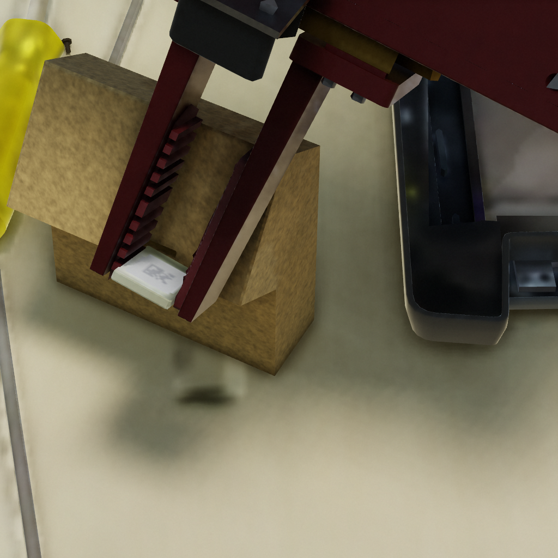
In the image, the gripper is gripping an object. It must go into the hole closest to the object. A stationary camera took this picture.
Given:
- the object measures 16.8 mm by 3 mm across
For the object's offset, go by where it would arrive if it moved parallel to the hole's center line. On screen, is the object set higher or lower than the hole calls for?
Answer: lower

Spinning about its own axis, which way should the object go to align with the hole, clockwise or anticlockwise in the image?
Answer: It should go anticlockwise.

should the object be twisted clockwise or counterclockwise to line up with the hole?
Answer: counterclockwise

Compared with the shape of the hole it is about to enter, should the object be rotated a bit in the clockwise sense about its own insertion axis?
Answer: No

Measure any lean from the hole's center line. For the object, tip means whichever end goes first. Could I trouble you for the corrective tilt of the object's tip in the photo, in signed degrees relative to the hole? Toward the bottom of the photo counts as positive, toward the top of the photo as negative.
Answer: +6°

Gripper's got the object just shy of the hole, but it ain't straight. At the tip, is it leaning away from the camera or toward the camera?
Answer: Away

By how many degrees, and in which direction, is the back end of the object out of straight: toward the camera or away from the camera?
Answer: 4°, toward the camera

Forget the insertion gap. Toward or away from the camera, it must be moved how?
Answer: Away from the camera

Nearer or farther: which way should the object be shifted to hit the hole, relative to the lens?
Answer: Farther

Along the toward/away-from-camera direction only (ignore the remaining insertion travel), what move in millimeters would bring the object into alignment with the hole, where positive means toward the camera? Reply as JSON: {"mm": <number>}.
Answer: {"mm": -9.4}
